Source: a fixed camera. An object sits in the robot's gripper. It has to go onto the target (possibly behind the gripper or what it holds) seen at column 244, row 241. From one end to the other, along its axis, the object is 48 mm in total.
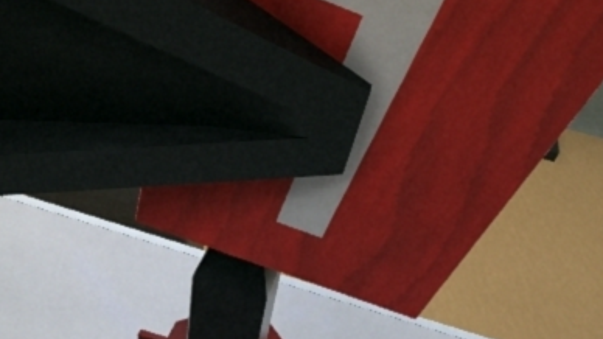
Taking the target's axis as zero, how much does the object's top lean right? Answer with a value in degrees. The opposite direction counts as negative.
9

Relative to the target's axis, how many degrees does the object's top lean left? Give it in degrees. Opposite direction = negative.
-9

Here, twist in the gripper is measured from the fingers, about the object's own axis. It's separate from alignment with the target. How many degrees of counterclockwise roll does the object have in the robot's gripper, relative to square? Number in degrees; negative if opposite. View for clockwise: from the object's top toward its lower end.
2

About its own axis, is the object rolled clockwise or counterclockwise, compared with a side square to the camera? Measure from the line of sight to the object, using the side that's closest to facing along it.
Counterclockwise

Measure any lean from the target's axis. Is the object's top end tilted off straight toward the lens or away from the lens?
Toward the lens, 4 degrees.

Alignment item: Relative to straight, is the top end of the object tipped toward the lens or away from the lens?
The top end is tipped 4° toward the lens.

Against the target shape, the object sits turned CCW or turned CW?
CCW

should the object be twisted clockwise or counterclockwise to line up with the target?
clockwise

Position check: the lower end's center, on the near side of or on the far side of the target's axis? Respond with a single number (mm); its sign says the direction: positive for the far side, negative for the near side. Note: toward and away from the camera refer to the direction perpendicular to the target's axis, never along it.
-2.4

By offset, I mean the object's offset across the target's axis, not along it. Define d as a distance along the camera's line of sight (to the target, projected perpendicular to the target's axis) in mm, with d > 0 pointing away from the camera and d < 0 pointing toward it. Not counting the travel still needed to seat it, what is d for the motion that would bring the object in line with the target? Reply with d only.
2.4
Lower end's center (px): (289, 226)
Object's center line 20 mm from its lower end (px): (341, 111)
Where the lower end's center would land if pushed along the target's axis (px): (282, 259)
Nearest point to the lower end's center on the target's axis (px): (249, 208)
